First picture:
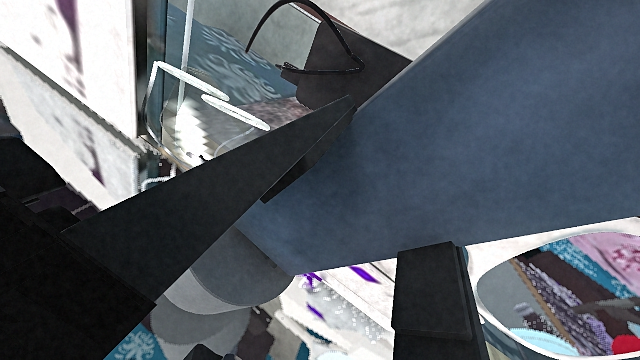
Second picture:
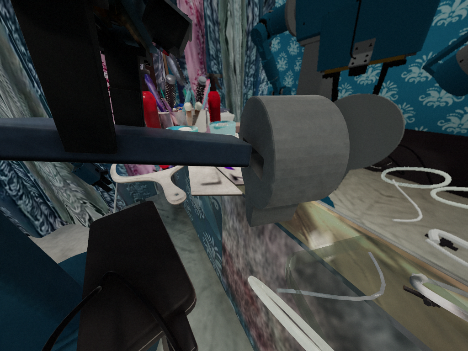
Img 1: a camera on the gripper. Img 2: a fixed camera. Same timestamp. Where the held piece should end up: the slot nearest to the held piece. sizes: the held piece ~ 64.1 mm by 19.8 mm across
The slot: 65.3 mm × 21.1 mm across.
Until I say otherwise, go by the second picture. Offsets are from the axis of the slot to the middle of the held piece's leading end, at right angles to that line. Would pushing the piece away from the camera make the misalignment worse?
Yes

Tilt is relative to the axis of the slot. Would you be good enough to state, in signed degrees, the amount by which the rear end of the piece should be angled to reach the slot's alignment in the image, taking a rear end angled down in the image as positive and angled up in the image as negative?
+8°

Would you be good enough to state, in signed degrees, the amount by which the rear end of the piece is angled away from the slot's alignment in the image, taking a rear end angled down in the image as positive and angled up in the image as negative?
-8°

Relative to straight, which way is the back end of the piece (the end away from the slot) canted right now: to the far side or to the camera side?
Camera side

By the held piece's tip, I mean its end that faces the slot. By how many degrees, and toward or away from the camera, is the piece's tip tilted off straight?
6 degrees, away from the camera.

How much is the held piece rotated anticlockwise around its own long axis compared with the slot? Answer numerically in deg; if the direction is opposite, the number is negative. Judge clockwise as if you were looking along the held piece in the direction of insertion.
7

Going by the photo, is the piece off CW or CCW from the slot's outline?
It's off 7° CCW.
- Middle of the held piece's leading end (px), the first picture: (267, 240)
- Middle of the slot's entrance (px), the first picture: (257, 229)
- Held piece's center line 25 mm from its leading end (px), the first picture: (284, 232)
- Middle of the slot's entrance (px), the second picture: (250, 155)
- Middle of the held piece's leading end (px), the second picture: (240, 149)
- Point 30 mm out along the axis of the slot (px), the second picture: (220, 158)
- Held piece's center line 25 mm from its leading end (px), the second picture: (216, 147)
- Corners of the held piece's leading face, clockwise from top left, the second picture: (234, 135), (253, 145), (250, 167), (232, 151)
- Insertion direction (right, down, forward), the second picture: [0.98, -0.11, 0.17]
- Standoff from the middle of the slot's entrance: 7 mm
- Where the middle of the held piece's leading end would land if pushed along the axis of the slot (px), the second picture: (247, 148)
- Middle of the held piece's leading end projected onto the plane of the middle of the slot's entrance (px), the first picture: (262, 242)
